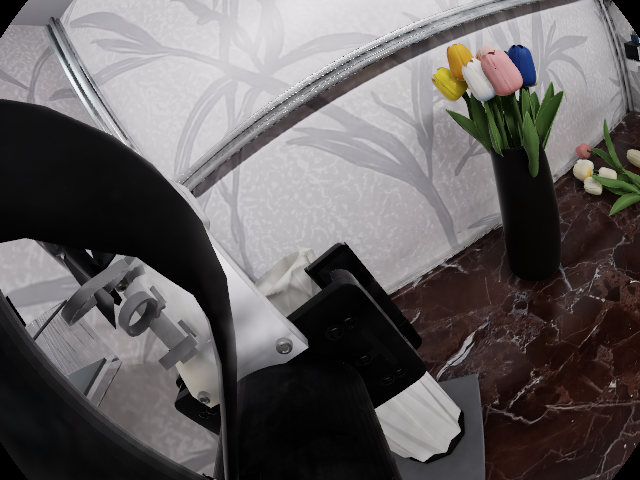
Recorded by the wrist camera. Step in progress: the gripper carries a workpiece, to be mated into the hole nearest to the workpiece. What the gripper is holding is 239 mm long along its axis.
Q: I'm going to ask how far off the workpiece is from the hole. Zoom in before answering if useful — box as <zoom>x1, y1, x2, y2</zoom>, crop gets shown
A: <zoom>200, 110, 570, 480</zoom>
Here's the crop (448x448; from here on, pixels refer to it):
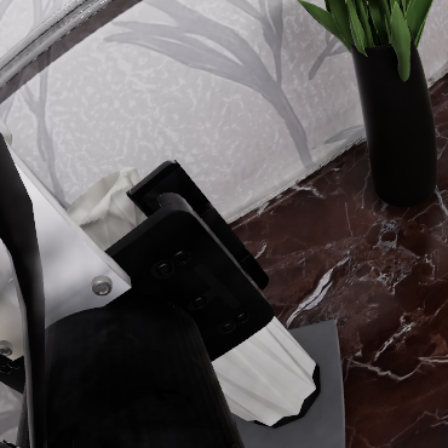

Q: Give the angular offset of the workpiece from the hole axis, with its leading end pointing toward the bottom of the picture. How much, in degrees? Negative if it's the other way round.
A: +12

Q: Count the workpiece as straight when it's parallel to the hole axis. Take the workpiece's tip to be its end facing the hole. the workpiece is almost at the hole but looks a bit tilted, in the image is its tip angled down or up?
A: its tip is angled down.

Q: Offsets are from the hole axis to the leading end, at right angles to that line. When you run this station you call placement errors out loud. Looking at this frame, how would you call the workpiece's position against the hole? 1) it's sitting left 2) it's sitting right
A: 2

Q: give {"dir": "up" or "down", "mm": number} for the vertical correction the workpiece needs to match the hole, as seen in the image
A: {"dir": "up", "mm": 4.9}
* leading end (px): [276, 385]
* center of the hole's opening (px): [276, 385]
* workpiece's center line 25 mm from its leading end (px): [264, 376]
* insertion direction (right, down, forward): [0.56, 0.72, 0.41]
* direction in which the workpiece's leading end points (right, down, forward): [0.64, 0.74, 0.18]

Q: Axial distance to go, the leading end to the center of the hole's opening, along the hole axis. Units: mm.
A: Hard to tell at this size: probably 0 to 35 mm. A closer look would help.
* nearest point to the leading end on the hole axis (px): [272, 382]
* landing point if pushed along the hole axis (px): [280, 389]
